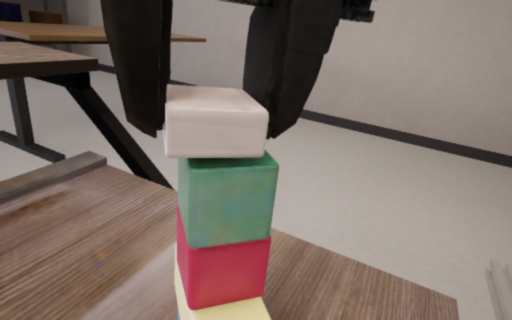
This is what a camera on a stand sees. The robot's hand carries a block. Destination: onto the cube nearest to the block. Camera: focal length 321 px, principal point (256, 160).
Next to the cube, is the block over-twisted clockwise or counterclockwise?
clockwise
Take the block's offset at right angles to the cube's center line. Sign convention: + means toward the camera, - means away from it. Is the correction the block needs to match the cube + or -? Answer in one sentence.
The correction is -.
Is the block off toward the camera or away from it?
toward
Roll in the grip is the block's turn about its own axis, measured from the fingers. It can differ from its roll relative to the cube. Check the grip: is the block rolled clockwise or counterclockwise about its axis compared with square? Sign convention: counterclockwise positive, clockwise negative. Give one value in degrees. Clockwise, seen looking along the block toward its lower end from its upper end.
-1
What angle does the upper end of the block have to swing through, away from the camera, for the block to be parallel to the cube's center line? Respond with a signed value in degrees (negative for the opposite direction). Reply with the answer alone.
0
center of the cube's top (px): (226, 148)
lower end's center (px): (208, 141)
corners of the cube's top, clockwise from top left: (176, 134), (252, 133), (282, 165), (189, 169)
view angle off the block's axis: 69°
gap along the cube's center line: 2.9 mm
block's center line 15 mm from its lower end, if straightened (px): (211, 96)
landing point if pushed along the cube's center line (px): (208, 149)
